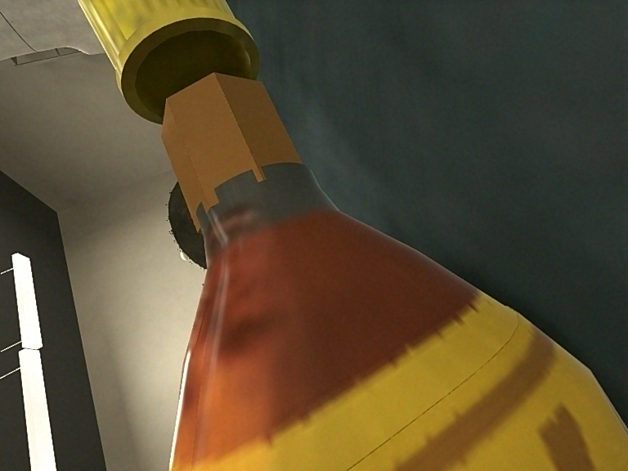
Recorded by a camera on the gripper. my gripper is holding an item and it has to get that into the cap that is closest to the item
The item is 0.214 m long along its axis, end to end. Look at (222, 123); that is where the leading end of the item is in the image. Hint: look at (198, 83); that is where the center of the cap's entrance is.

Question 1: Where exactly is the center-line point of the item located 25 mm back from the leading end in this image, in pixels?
(264, 217)
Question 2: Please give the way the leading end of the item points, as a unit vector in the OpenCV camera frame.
[-0.42, -0.89, 0.19]
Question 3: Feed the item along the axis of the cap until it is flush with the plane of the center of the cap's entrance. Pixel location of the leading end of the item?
(195, 73)
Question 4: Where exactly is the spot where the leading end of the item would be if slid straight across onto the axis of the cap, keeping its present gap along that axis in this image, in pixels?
(224, 130)
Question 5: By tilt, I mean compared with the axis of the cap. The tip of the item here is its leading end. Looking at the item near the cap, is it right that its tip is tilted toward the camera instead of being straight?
No
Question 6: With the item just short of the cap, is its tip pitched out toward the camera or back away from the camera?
Back away from the camera
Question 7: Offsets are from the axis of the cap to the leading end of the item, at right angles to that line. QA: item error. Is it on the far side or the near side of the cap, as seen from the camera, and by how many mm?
Near side, 3.2 mm
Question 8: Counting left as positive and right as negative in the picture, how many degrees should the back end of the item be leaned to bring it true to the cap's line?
-4°
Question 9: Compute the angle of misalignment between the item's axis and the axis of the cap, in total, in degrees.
12
